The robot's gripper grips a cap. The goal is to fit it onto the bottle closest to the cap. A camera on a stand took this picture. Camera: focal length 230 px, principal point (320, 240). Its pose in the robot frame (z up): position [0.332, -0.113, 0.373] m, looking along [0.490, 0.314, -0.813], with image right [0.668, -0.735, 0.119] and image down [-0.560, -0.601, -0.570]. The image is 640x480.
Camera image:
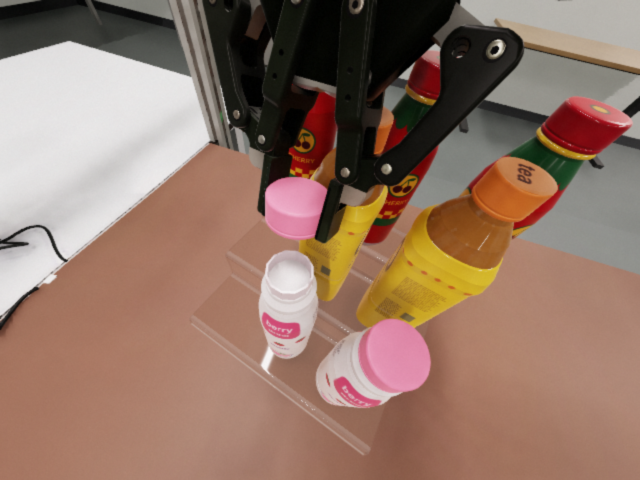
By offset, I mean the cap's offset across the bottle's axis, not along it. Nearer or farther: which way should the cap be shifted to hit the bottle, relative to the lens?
Nearer
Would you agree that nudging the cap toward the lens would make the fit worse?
No
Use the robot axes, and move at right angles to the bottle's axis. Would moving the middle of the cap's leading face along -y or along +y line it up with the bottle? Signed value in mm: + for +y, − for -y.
-13
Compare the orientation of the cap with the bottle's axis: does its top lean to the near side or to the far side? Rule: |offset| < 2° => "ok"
Far side
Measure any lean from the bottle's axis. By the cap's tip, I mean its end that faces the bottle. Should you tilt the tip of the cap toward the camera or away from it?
away
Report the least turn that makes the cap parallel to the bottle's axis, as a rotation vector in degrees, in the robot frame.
[5, -8, 0]
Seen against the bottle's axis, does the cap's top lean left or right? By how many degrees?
Right, 1.4°
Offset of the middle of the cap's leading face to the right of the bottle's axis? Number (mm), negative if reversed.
3
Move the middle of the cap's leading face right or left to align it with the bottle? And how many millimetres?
Left, 3 mm
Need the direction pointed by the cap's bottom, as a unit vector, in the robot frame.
[-0.13, -0.09, -0.99]
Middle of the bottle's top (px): (289, 270)
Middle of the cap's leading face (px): (296, 218)
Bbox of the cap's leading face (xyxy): [265, 200, 327, 241]
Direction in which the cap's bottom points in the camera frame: [-0.14, 0.69, 0.71]
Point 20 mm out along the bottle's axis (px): (290, 255)
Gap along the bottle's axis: 31 mm
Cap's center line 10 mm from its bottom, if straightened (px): (297, 208)
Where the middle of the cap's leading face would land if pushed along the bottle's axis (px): (295, 244)
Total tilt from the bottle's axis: 9.2°
